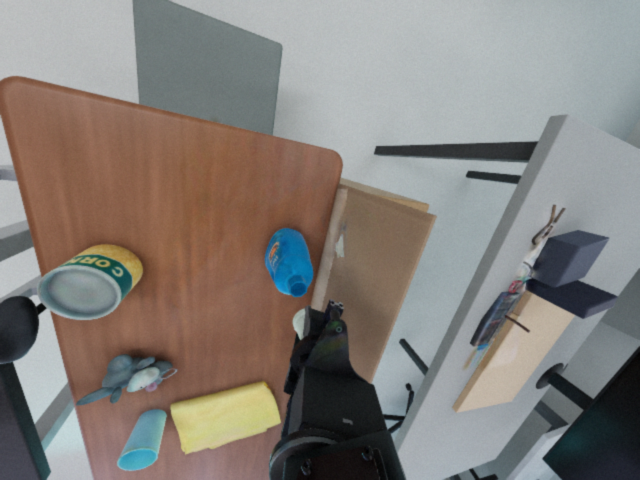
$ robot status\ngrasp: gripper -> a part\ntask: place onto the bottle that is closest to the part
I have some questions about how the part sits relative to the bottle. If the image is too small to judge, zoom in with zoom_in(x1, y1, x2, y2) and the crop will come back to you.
zoom_in(240, 250, 340, 350)
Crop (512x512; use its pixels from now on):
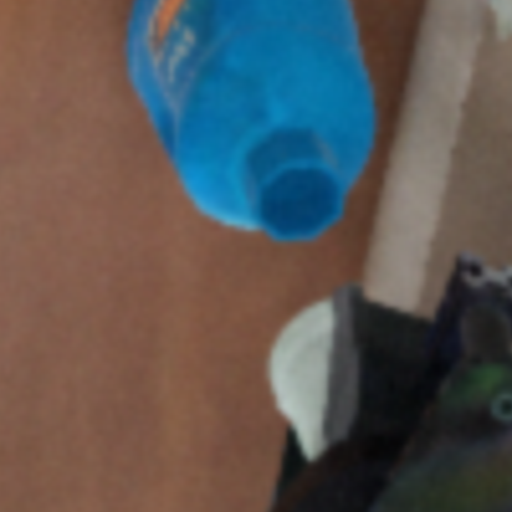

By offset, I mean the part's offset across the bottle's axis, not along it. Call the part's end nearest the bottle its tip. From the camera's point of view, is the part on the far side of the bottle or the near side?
The far side

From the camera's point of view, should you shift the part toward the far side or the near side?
The near side
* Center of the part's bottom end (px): (336, 353)
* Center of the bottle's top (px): (299, 201)
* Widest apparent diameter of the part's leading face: 140 px
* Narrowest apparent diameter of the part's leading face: 110 px
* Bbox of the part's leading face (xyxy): [268, 294, 402, 411]
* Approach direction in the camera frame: [-0.29, -0.37, 0.89]
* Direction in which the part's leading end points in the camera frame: [-0.28, -0.30, 0.91]
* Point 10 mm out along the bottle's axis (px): (309, 229)
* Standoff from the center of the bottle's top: 30.5 mm
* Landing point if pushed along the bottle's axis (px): (304, 254)
